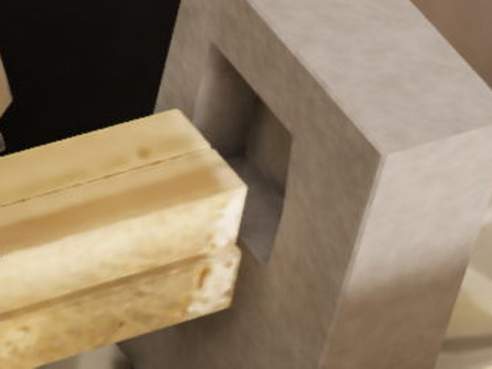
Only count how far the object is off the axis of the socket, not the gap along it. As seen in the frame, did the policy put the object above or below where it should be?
Below

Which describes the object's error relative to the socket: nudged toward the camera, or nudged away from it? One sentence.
It's nudged away from the camera.

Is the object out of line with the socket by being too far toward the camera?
No

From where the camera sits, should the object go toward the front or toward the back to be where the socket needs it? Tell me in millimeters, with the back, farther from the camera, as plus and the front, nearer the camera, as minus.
-11 mm

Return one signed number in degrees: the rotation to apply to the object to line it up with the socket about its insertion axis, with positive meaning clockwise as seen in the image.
3

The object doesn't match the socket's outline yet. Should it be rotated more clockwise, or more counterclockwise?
It should be rotated more clockwise.

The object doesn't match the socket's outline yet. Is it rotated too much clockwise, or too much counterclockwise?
It's rotated too much counterclockwise.
